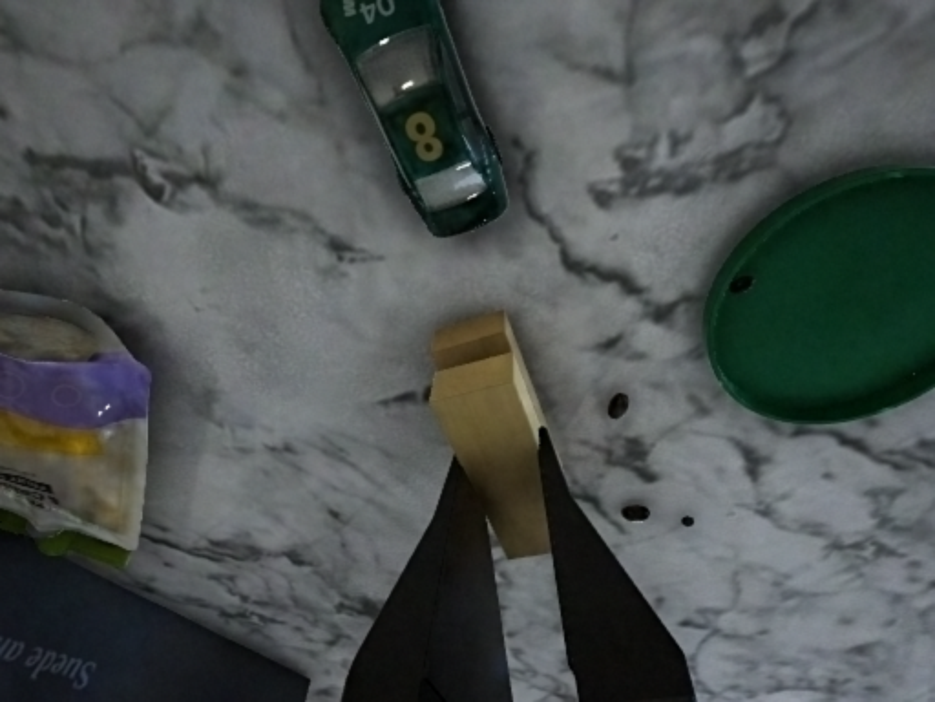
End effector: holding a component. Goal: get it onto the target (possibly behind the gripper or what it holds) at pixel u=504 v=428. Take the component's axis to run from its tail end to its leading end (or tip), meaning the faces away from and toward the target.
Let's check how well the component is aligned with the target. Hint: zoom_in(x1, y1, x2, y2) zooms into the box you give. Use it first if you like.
zoom_in(310, 230, 650, 570)
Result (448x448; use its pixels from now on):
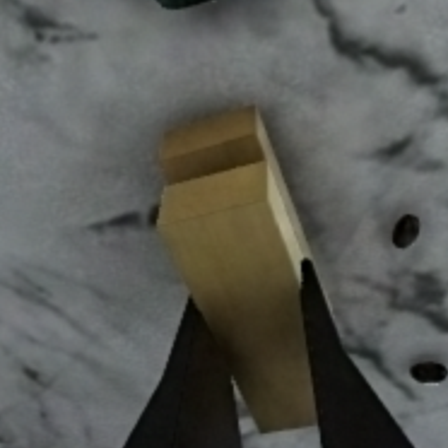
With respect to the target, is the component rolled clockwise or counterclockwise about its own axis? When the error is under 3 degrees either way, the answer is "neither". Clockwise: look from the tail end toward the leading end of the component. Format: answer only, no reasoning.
neither
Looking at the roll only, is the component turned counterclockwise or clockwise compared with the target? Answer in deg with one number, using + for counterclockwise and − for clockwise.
-1
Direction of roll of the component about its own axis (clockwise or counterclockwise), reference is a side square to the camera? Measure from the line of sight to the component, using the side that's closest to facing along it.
counterclockwise
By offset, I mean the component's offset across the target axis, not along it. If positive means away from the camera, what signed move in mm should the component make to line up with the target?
-2 mm
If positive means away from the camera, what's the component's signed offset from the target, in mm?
+2 mm
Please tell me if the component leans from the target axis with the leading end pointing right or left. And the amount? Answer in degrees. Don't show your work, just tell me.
right, 1 degree
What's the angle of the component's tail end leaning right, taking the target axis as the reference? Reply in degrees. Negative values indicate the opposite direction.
-1
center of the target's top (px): (255, 261)
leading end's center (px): (263, 288)
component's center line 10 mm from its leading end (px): (263, 317)
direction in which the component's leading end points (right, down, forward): [0.07, -0.54, 0.84]
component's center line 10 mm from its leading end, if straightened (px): (264, 317)
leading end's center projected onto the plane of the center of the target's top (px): (262, 267)
